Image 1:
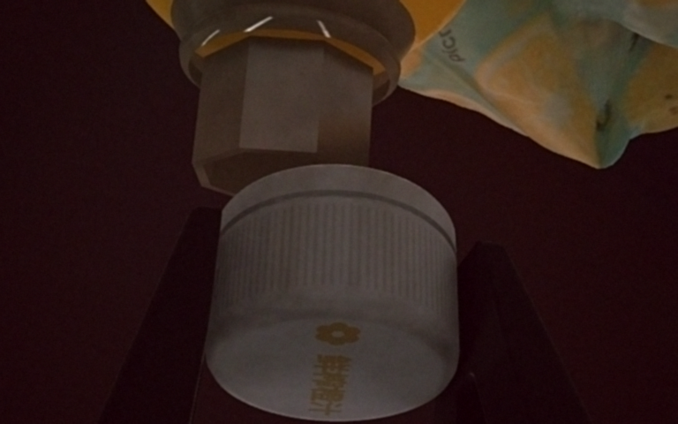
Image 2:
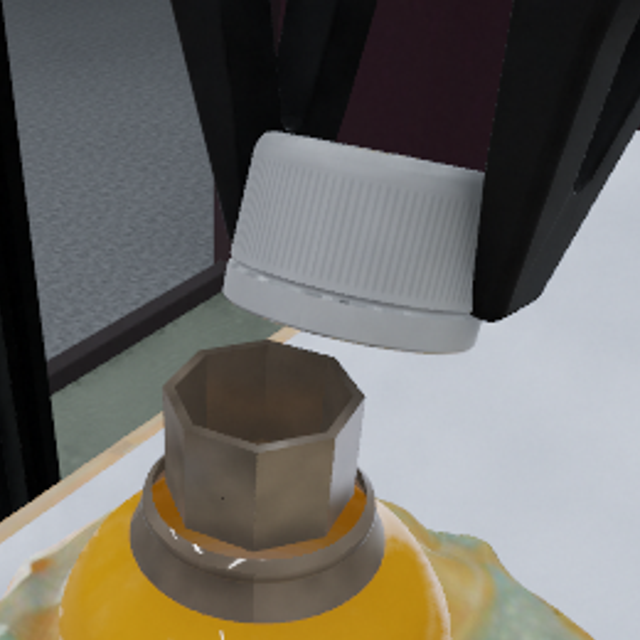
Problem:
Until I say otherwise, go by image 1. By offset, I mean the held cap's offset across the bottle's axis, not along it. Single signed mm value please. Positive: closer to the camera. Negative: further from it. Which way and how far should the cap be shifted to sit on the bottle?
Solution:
-6.1
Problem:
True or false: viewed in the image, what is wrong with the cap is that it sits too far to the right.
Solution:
True
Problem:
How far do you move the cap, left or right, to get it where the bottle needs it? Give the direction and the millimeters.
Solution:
8.0 mm left
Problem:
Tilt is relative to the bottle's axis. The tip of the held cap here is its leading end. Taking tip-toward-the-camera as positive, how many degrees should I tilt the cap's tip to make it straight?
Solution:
21 degrees
